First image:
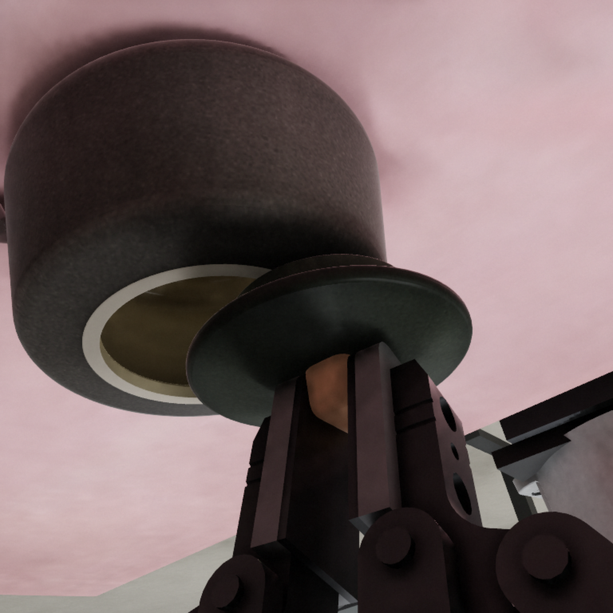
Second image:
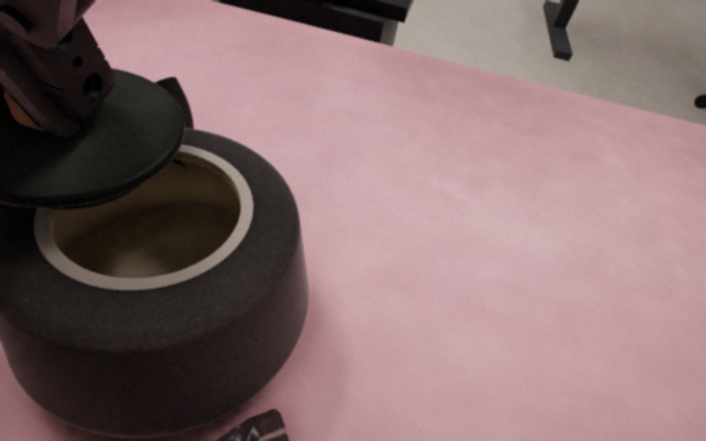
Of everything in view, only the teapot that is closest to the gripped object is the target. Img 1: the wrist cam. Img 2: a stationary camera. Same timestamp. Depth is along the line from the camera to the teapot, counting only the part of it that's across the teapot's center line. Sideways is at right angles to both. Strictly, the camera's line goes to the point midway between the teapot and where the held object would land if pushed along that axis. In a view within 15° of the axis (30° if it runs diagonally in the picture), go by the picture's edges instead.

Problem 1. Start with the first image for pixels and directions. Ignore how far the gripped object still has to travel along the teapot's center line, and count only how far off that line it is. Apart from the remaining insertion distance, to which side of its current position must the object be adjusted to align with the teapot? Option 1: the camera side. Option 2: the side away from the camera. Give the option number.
2

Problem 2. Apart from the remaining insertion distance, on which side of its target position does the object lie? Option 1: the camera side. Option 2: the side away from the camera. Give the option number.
1

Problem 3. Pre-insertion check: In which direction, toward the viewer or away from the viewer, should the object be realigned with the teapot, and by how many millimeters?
Away from the viewer, 9 mm

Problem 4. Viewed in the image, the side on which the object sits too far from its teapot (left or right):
Right

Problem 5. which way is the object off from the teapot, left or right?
right
